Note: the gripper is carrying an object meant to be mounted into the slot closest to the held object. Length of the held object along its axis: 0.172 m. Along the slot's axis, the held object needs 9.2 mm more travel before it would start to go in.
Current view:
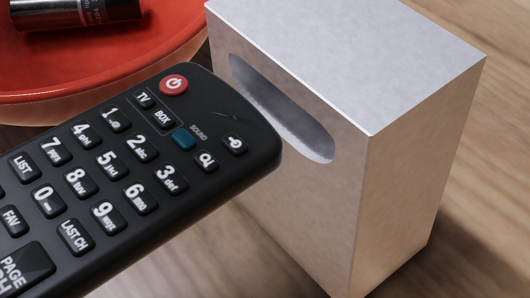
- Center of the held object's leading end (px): (244, 107)
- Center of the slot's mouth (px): (278, 112)
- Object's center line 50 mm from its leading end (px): (85, 207)
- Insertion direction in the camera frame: [0.77, -0.51, 0.38]
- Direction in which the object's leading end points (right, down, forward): [0.77, -0.52, 0.38]
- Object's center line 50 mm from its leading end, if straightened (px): (84, 205)
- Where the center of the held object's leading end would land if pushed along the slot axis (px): (270, 91)
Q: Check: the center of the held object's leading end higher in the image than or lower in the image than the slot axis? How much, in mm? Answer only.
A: Higher, 6.2 mm
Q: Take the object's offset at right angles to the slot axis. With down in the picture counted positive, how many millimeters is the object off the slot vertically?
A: -6.2 mm
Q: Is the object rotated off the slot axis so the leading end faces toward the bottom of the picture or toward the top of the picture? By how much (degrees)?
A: Up, 1°
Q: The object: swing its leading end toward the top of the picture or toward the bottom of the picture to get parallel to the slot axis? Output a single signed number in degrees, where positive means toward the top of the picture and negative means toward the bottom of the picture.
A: -1
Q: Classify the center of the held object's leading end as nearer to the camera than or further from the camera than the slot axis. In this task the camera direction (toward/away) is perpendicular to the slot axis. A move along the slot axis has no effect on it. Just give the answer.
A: Nearer
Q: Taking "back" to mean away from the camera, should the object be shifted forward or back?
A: back
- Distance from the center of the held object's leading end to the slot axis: 6.7 mm
